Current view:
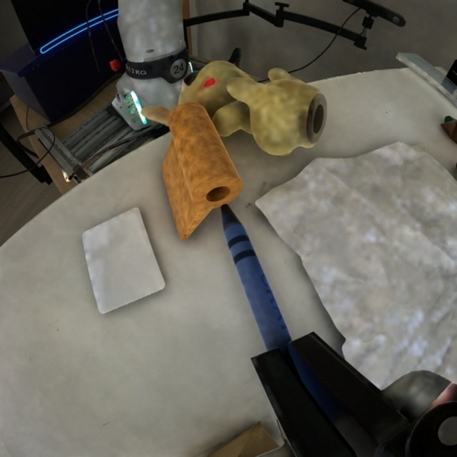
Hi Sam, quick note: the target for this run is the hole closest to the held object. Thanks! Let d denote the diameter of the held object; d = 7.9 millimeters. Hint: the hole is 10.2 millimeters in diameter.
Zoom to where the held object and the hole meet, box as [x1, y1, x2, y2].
[140, 160, 260, 280]
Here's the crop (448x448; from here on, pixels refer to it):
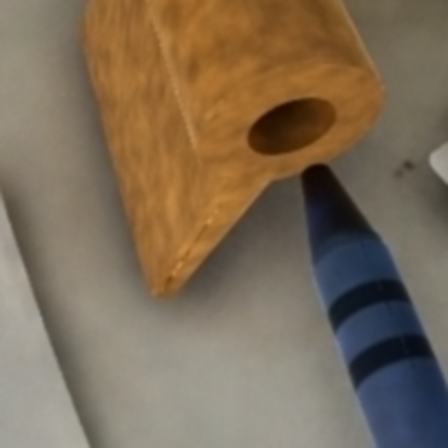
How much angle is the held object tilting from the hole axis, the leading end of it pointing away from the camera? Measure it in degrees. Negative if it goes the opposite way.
12
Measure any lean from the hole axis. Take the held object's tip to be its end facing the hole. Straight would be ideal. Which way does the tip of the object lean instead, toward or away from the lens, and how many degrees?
Away from the lens, 12°
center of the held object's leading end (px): x=314, y=172
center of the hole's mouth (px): x=292, y=127
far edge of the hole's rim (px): x=301, y=149
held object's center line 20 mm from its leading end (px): x=378, y=330
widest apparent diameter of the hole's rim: 94 px
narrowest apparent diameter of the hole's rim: 49 px
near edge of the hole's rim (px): x=282, y=103
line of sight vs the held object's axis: 51 degrees
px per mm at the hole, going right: 9.2
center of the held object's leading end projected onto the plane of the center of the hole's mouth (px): x=295, y=124
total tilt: 12 degrees
